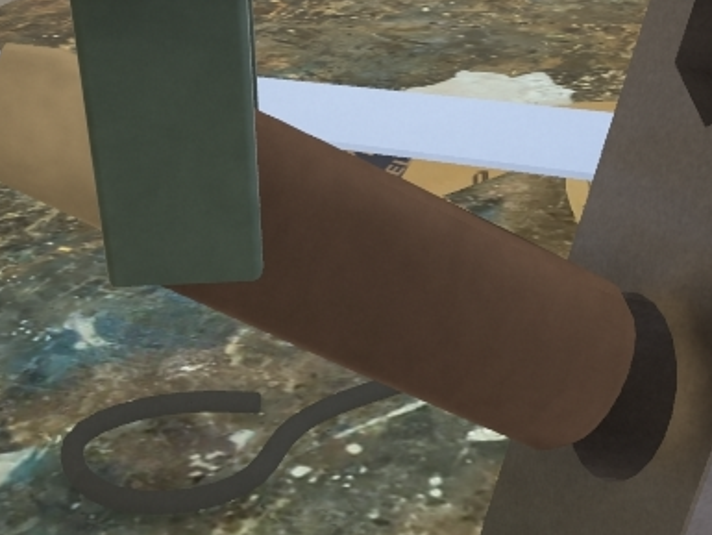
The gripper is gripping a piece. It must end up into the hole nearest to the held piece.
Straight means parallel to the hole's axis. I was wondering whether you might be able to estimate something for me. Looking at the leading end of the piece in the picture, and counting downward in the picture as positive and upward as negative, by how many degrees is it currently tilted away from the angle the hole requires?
+15°

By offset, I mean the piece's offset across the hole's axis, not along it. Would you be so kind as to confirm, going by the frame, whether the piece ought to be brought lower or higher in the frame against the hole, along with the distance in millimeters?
Lower, 2 mm

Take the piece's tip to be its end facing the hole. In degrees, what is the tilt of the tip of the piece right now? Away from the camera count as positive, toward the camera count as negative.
-3°

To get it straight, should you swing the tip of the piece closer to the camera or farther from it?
farther

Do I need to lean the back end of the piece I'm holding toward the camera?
Yes.
